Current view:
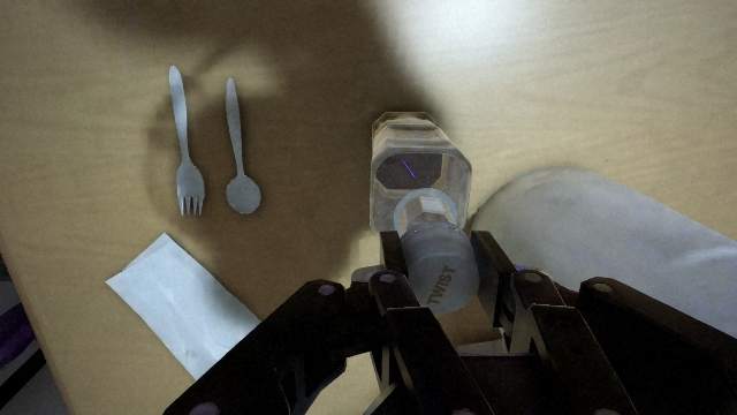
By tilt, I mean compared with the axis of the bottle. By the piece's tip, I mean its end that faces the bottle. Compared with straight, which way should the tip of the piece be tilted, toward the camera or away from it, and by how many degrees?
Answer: Away from the camera, 9°
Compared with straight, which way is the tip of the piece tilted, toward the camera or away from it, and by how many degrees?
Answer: Toward the camera, 9°
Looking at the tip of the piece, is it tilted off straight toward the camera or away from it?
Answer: Toward
